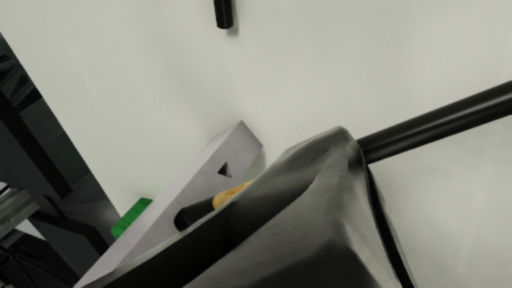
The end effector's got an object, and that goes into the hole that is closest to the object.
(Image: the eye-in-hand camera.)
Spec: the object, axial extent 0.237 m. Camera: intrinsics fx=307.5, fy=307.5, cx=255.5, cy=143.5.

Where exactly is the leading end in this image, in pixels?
[189, 215]
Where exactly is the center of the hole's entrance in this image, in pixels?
[186, 221]
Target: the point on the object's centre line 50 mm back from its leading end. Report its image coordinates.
[294, 176]
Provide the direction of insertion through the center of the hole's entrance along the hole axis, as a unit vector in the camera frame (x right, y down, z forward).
[-0.67, 0.33, 0.67]
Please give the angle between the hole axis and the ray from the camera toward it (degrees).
31°
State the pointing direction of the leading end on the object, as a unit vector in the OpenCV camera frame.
[-0.77, 0.36, 0.53]
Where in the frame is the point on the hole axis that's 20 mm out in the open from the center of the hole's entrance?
[216, 212]
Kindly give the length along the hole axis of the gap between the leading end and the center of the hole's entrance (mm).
1.7 mm
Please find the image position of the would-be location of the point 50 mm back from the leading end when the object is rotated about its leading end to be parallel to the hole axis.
[279, 184]
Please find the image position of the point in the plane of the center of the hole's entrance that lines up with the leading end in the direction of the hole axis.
[186, 216]
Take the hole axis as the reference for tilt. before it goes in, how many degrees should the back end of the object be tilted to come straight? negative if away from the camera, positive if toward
+10°
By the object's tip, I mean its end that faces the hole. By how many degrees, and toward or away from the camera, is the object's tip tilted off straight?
10 degrees, toward the camera.
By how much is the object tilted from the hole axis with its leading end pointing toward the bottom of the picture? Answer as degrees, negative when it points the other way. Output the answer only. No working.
+1
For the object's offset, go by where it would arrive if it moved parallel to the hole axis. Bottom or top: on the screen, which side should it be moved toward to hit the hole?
bottom
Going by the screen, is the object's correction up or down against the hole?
The correction is down on the screen.
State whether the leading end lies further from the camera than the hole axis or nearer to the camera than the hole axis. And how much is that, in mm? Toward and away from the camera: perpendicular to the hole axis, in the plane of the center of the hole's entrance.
Further, 0.6 mm
